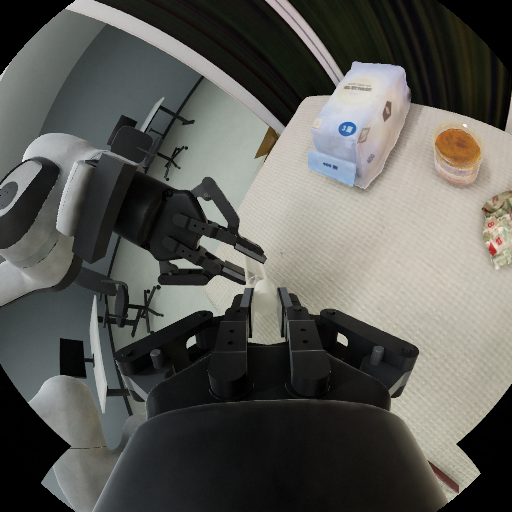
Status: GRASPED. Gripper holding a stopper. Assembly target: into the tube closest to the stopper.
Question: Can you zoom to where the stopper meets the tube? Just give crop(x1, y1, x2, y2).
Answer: crop(220, 250, 320, 350)
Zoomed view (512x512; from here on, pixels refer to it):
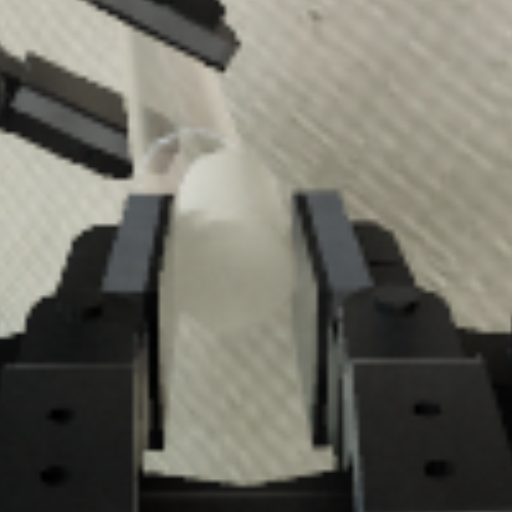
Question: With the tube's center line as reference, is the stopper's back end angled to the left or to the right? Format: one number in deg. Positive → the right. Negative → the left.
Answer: -6
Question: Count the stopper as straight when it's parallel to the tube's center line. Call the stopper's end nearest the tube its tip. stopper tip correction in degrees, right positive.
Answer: -6
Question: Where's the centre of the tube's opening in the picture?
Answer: (193, 184)
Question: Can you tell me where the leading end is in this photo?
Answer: (228, 192)
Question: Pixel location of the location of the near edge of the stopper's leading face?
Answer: (217, 148)
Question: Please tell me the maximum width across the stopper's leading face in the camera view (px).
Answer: 98 px
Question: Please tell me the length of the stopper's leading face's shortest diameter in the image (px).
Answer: 89 px
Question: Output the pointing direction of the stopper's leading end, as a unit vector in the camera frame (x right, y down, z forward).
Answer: [0.02, -0.27, 0.96]
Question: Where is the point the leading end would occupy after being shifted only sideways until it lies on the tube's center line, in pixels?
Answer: (197, 199)
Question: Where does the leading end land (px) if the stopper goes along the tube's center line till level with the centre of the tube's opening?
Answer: (224, 178)
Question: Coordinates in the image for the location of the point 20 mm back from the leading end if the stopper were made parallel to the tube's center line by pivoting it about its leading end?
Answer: (245, 245)
